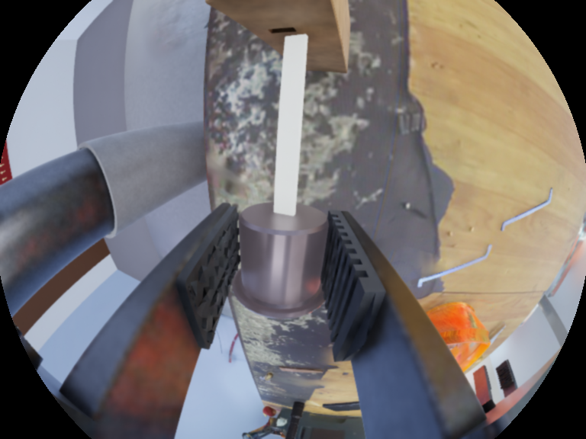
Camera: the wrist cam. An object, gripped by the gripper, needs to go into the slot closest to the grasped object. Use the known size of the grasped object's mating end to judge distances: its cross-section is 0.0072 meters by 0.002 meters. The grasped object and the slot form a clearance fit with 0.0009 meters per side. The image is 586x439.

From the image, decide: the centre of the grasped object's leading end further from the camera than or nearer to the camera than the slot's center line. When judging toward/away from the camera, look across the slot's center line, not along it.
Nearer

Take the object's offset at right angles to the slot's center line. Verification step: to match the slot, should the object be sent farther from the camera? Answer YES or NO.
YES

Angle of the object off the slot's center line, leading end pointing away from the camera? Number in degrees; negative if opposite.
+8

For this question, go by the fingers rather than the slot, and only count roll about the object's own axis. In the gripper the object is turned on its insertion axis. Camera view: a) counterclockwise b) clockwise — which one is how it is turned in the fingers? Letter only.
a

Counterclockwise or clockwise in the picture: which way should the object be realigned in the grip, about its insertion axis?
clockwise

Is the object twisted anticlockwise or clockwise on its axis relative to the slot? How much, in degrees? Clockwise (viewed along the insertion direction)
Anticlockwise, 6°

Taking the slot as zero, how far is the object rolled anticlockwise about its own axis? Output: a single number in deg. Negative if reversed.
+6

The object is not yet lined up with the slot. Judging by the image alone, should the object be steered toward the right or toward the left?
Toward the left

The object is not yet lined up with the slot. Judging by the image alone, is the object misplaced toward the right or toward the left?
Toward the right

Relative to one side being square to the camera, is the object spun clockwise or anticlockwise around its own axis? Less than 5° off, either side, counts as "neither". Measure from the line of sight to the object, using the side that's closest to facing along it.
Anticlockwise

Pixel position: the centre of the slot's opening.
(282,30)

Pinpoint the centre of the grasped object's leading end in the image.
(296,36)

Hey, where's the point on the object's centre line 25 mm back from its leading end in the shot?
(291,104)

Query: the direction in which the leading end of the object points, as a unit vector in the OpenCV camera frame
[0.07, -0.94, -0.35]

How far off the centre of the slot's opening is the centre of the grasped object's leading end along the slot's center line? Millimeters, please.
3 mm
